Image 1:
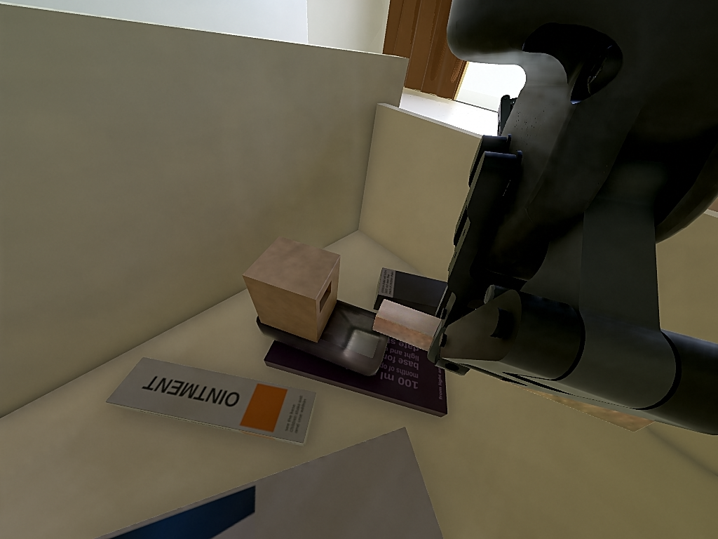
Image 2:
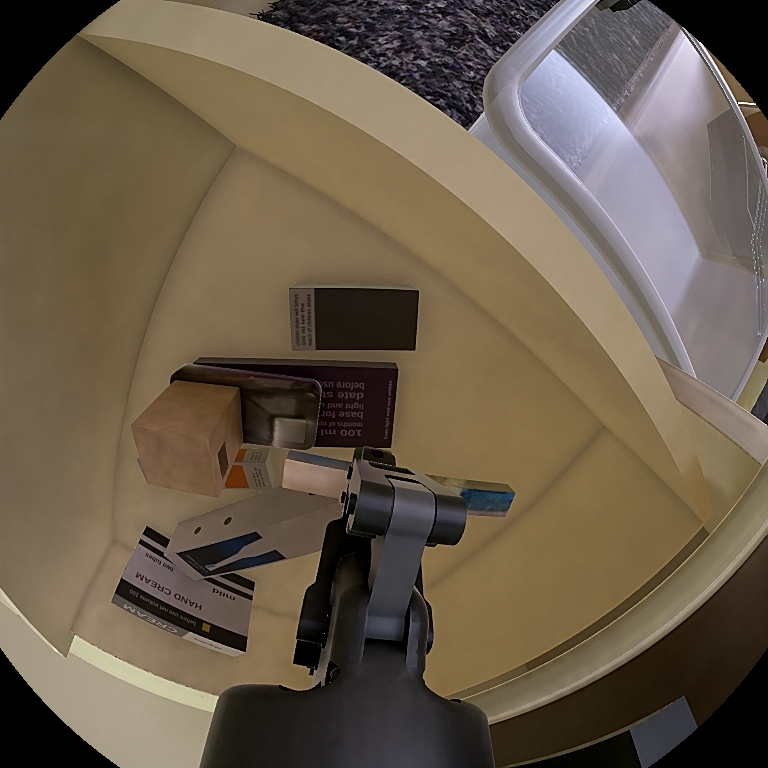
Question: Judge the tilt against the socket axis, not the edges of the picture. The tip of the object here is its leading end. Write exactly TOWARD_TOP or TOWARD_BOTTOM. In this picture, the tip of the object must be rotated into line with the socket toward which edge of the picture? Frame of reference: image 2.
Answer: TOWARD_BOTTOM

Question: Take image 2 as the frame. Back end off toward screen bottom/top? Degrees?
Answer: Toward screen bottom, 7°

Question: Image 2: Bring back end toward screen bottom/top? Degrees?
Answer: Toward screen top, 7°
